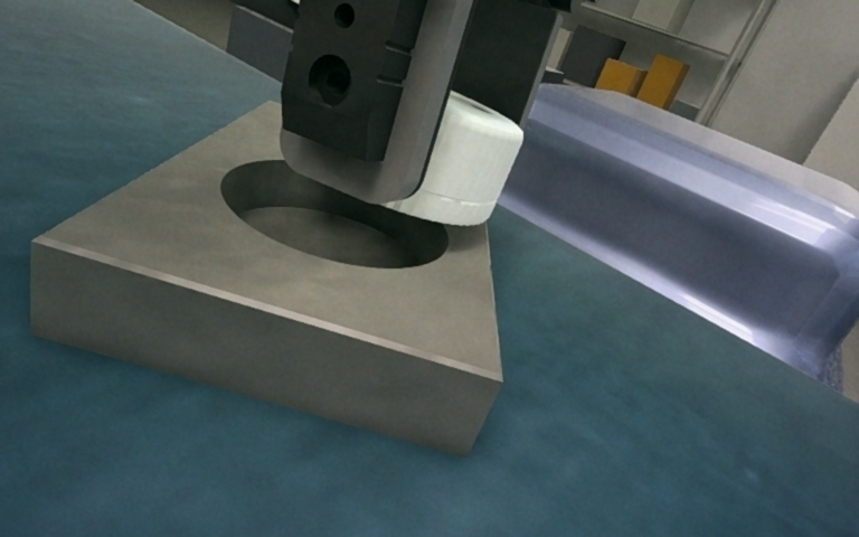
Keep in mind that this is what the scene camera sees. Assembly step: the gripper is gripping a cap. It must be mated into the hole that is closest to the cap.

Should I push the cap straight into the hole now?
No. Tilt the cap's back end 4° left and 4° towards the camera, pivoting on its bottom. Move the cap 7.3 mm left and 8.0 mm towards the camera. Then guide it straight in.
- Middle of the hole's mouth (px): [340, 207]
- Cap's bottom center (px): [390, 176]
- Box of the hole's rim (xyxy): [220, 160, 448, 268]
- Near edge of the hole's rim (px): [321, 258]
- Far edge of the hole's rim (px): [354, 172]
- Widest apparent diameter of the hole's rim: 235 px
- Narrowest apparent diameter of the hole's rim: 91 px
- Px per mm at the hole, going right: 5.6
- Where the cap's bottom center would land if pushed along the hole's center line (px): [382, 203]
